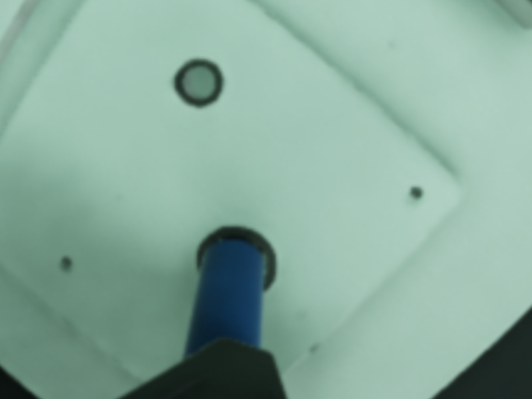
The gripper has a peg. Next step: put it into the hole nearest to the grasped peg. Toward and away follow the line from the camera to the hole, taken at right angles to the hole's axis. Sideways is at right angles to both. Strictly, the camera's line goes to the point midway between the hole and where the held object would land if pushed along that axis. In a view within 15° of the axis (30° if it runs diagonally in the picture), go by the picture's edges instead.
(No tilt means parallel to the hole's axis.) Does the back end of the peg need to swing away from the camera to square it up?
No
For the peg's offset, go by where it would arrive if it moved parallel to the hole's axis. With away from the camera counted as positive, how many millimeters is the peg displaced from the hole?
-3.9 mm
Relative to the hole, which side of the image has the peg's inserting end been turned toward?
Left
